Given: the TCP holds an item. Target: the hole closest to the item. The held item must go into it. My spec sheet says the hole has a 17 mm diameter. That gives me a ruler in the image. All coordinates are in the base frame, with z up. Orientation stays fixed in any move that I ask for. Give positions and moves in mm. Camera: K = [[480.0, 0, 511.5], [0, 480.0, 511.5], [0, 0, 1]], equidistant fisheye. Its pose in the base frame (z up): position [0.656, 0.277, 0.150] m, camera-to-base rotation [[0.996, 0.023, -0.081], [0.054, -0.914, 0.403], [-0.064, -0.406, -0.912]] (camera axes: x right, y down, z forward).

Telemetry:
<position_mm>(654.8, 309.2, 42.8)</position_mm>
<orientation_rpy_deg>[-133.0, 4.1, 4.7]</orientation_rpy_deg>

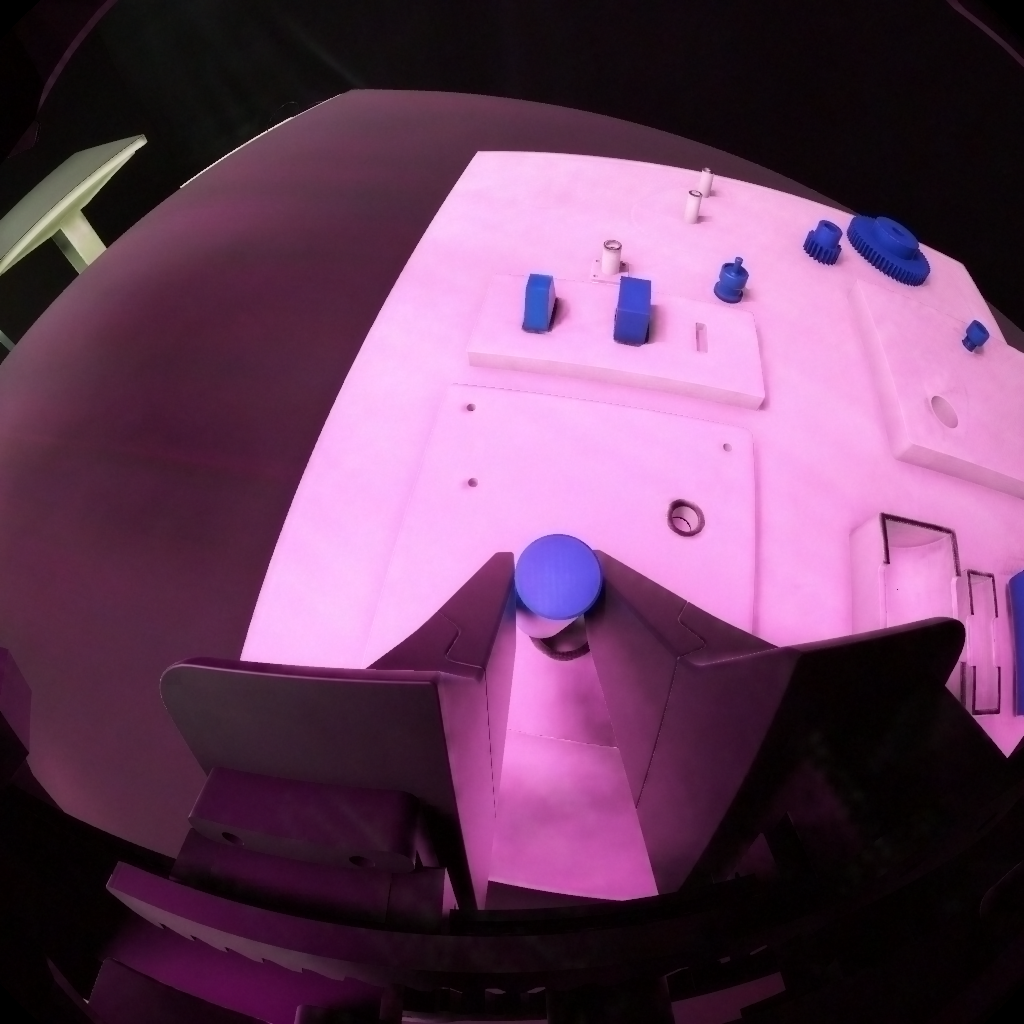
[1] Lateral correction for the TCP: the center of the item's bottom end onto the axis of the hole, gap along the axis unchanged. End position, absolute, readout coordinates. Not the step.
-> (661.6, 306.4, 42.8)
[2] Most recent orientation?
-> [-133.0, 4.1, 4.7]
